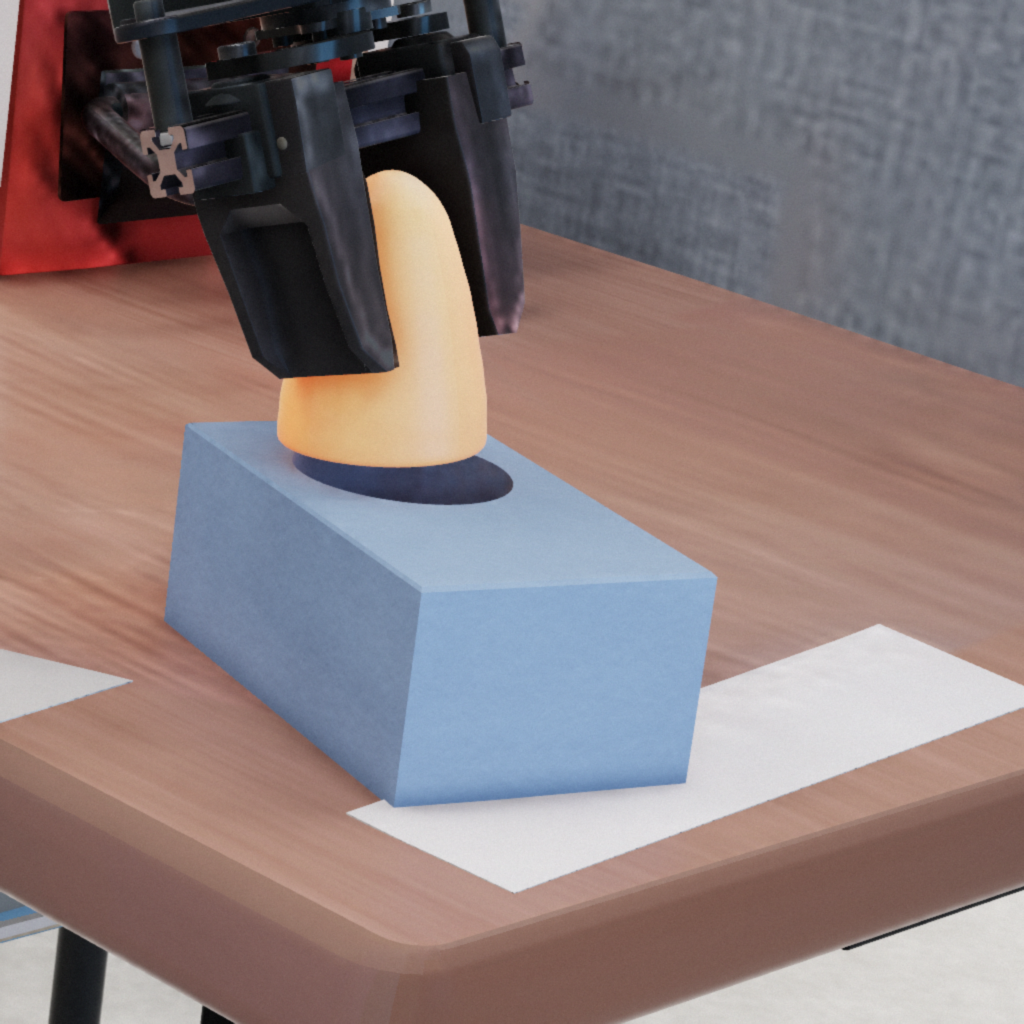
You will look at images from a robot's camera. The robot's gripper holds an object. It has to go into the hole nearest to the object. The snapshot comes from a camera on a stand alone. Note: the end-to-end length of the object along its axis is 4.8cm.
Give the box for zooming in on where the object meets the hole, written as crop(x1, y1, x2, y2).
crop(100, 40, 680, 620)
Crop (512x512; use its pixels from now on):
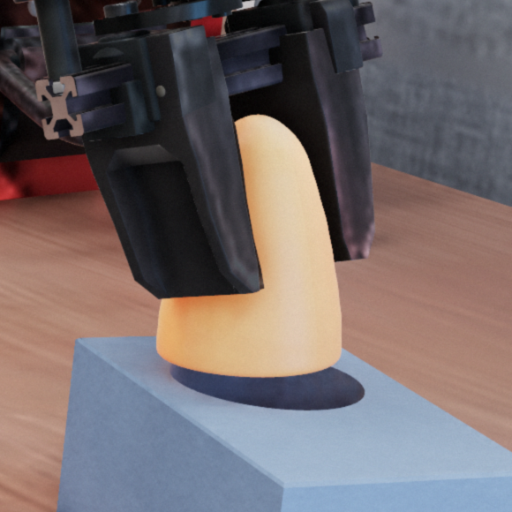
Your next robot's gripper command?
Swing the object's upper end 5° right, pivoting on its bottom. Move the object 4.3 mm right. Then push it straight in.
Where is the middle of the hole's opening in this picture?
x=267, y=379
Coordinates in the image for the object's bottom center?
x=248, y=354
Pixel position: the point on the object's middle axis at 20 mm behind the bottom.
x=252, y=255
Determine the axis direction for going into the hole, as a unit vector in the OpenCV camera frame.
[-0.13, 0.95, 0.29]
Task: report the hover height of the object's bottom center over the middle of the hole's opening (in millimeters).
4.7
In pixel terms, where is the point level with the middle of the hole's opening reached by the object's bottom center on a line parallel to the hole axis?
x=245, y=377
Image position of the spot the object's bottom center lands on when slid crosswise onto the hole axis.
x=270, y=357
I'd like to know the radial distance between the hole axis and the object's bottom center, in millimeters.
4.3
